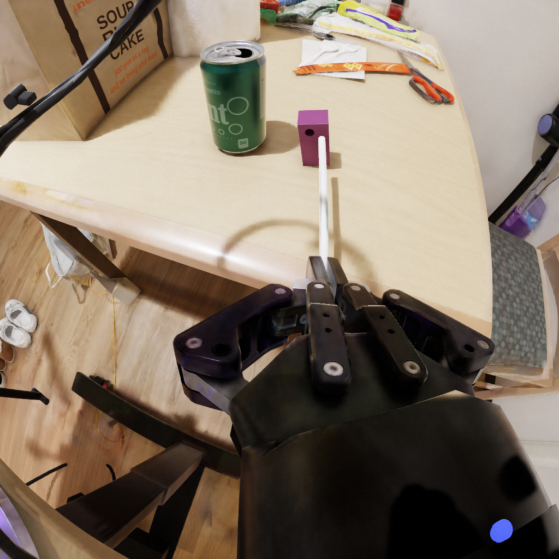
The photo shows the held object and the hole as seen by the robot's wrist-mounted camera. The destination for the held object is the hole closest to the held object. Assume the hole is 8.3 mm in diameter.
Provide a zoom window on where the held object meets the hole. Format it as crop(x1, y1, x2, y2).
crop(280, 70, 380, 170)
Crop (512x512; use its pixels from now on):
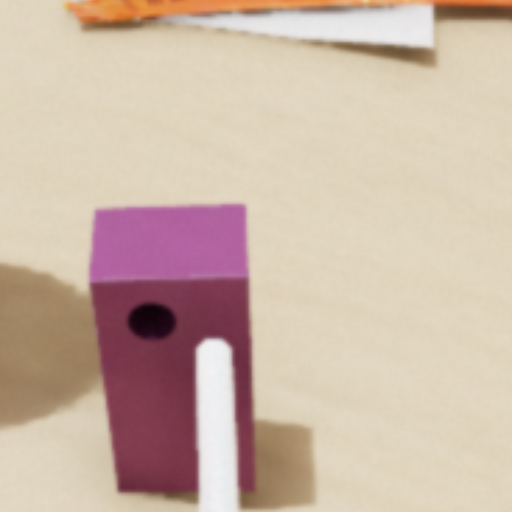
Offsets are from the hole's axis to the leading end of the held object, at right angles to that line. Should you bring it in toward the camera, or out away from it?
Out away from it
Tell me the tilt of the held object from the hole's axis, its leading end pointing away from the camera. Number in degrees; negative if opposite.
0.2
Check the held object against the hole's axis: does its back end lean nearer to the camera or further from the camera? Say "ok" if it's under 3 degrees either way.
ok
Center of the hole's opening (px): [151, 321]
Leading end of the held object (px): [213, 352]
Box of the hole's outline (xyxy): [127, 303, 176, 339]
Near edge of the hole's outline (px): [151, 303]
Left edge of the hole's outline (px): [127, 321]
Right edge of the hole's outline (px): [176, 322]
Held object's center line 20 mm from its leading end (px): [217, 431]
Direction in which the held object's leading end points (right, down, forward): [0.07, -0.92, 0.38]
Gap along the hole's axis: 13.1 mm
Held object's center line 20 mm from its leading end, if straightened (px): [214, 432]
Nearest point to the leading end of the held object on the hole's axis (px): [150, 368]
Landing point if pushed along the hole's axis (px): [213, 305]
